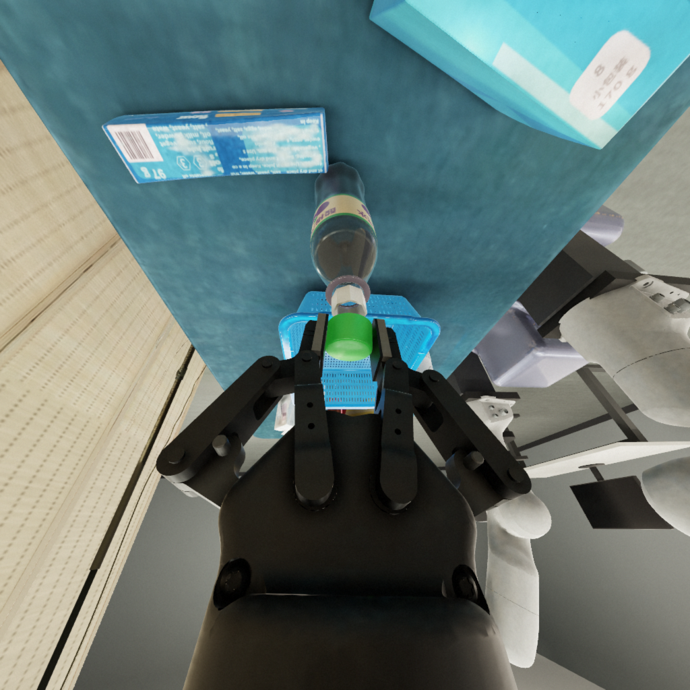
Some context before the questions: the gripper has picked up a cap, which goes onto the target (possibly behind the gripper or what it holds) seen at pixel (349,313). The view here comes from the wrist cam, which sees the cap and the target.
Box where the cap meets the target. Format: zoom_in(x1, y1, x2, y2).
zoom_in(290, 290, 390, 390)
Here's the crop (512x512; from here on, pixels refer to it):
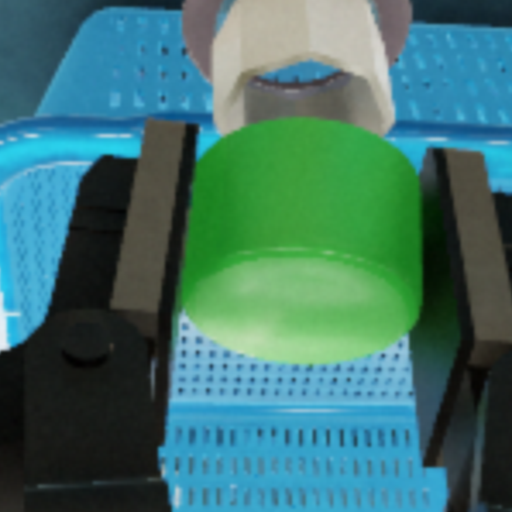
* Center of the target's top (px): (304, 121)
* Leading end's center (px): (305, 191)
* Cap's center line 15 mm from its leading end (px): (301, 286)
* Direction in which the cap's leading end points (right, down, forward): [0.05, -0.85, 0.52]
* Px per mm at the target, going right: 7.2
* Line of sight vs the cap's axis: 54 deg
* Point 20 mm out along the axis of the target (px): (314, 230)
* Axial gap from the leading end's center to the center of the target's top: 11.5 mm
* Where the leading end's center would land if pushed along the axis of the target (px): (300, 130)
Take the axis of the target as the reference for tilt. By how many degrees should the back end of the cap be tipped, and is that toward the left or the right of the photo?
6°, toward the right.
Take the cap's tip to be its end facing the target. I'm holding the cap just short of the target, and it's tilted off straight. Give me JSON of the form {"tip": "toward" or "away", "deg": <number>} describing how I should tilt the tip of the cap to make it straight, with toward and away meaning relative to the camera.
{"tip": "away", "deg": 6}
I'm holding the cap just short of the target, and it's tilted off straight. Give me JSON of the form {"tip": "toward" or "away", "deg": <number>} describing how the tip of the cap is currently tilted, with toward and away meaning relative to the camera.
{"tip": "toward", "deg": 6}
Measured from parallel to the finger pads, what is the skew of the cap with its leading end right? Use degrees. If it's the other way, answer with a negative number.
0
